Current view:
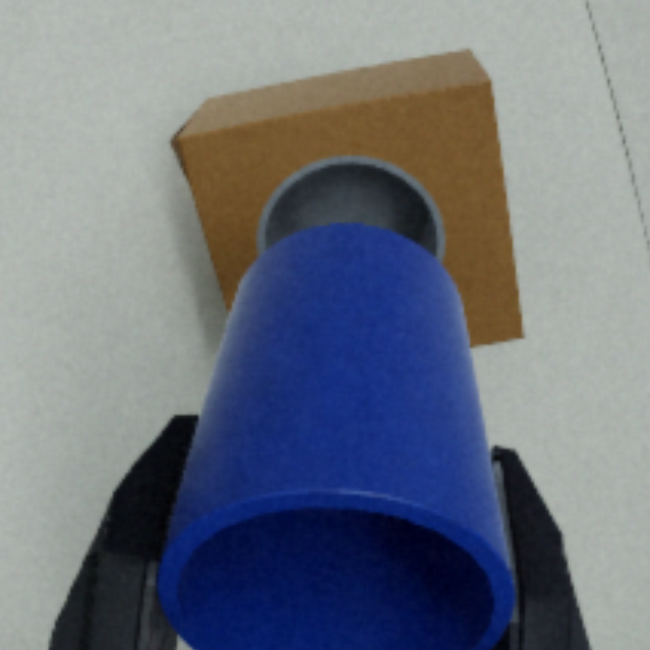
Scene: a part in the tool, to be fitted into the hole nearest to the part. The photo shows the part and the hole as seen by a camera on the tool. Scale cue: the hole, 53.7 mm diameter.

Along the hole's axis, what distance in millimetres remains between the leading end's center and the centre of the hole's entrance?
75.1 mm

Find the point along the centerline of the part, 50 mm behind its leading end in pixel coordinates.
x=339, y=495

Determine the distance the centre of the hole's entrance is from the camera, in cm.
24.0 cm

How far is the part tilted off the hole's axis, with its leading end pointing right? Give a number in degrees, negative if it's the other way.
1

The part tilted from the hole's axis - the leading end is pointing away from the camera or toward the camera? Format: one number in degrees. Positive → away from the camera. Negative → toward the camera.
-2

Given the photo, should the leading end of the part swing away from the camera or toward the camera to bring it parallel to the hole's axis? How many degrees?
away, 2 deg

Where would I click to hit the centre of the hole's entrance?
x=351, y=245

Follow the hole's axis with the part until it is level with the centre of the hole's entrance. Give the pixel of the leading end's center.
x=352, y=200

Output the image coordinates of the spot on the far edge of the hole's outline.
x=348, y=320

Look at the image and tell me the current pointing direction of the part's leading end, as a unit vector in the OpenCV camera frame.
[-0.06, -0.45, 0.89]

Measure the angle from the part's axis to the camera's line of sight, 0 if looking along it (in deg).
33 deg

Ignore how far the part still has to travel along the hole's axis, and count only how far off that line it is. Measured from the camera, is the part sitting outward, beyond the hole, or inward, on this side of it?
Inward

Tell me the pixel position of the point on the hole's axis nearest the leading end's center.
x=347, y=386

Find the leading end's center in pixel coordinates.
x=347, y=328

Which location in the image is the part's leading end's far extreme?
x=346, y=418

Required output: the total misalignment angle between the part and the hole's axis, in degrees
2 deg
